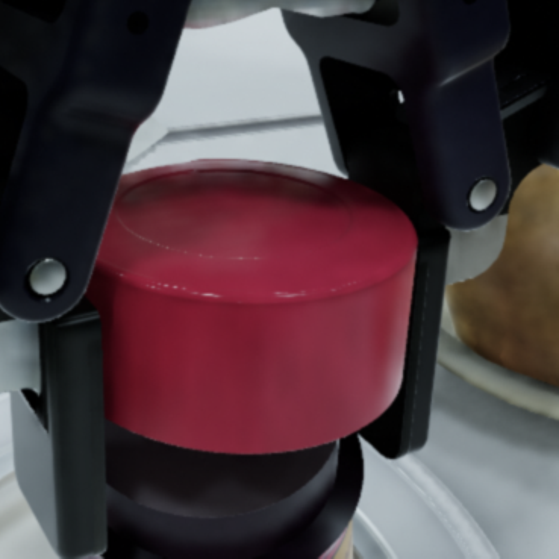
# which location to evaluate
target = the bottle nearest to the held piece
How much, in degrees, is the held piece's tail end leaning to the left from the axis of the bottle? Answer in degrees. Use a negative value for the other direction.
-3
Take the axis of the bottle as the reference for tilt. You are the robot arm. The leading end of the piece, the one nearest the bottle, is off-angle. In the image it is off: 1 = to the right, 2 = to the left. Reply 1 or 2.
2
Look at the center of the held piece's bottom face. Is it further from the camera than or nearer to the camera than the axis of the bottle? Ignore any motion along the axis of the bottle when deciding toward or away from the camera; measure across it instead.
Nearer
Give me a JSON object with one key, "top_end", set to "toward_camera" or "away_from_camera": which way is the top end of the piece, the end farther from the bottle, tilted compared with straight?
{"top_end": "away_from_camera"}
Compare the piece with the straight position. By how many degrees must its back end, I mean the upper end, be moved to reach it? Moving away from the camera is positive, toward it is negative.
-14°
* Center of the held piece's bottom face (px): x=225, y=349
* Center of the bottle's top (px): x=203, y=401
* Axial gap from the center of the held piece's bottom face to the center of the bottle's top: 0.013 m
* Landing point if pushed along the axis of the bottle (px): x=226, y=407
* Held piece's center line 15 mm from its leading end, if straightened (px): x=224, y=270
